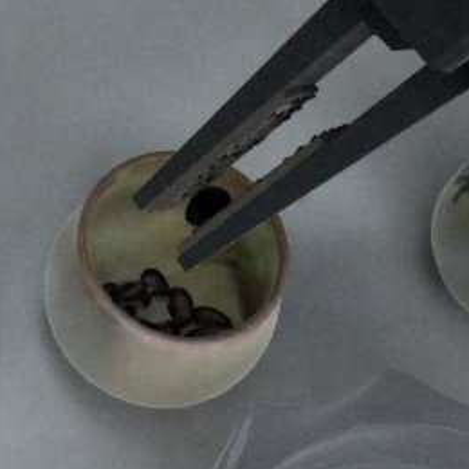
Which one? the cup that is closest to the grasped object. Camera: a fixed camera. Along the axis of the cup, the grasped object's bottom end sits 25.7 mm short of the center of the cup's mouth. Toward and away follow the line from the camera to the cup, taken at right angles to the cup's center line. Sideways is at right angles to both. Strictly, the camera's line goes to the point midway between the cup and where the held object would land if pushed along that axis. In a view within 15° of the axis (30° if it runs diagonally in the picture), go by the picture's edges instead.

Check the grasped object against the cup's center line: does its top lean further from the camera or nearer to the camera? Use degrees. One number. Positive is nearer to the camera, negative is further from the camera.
5

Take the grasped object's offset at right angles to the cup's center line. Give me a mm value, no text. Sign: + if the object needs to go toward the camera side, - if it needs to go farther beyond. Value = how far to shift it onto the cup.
-2.2

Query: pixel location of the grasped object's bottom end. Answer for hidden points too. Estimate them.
[206, 208]

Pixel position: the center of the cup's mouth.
[185, 241]

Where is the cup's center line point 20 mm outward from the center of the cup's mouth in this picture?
[201, 210]

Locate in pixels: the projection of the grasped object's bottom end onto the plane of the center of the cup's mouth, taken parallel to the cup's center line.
[185, 248]

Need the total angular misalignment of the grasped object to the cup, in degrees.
6 degrees
